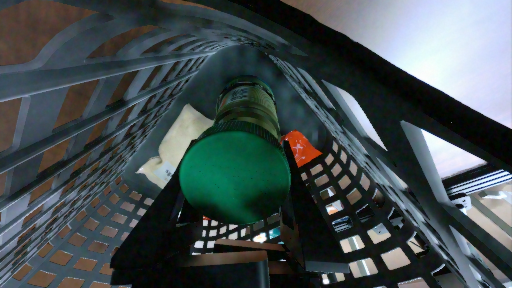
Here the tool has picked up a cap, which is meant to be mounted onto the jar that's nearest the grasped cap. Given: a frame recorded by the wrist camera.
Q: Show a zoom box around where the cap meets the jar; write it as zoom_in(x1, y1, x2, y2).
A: zoom_in(170, 90, 340, 260)
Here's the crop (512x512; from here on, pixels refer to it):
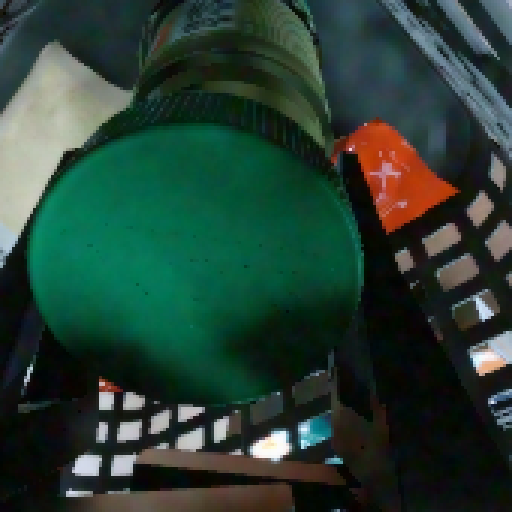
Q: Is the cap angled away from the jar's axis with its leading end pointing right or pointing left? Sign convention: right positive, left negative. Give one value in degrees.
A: 2.1
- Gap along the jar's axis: 32.1 mm
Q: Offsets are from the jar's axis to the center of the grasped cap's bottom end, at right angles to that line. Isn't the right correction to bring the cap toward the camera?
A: No
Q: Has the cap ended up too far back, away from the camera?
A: No
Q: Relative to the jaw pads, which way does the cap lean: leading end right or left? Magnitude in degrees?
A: 0.1 deg left
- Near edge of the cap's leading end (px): (221, 91)
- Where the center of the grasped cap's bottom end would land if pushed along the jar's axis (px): (216, 150)
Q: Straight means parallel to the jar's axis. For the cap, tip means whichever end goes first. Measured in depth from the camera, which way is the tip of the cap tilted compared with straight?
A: Away from the camera
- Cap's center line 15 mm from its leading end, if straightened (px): (199, 284)
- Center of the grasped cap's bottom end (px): (206, 232)
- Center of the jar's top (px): (226, 172)
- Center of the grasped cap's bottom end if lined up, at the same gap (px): (219, 254)
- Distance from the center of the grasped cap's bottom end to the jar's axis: 8.2 mm
